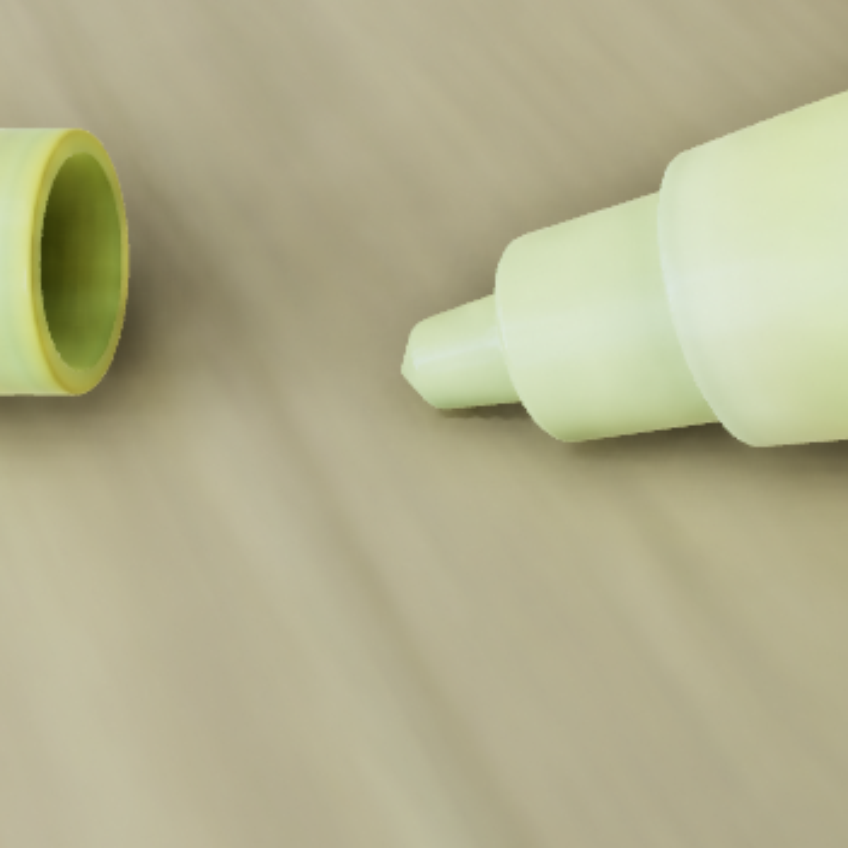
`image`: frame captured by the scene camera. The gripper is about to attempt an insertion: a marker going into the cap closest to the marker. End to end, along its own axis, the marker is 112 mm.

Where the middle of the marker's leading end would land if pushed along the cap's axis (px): (118, 366)
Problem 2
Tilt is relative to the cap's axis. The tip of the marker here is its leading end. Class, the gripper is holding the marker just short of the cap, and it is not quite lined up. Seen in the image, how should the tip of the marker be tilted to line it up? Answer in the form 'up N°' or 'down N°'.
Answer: up 13.3°
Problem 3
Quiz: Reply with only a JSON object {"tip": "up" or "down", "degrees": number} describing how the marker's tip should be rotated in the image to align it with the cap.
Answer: {"tip": "up", "degrees": 13.3}
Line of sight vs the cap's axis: 68.2°
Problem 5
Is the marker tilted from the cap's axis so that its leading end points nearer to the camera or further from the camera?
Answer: Further
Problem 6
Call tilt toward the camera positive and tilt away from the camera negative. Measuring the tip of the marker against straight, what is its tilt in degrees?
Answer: -13.7°
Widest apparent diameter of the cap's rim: 217 px
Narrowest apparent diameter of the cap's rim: 81 px
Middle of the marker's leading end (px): (400, 372)
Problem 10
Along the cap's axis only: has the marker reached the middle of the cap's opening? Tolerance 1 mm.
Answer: No
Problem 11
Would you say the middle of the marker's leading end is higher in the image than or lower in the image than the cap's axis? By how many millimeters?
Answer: 6.2 mm lower
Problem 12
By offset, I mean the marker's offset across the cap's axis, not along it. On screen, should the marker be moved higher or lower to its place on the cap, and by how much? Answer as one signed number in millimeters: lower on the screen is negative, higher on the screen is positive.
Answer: +6.2 mm
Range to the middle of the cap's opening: 13.4 cm
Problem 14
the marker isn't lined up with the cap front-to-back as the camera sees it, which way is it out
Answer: back, away from the camera
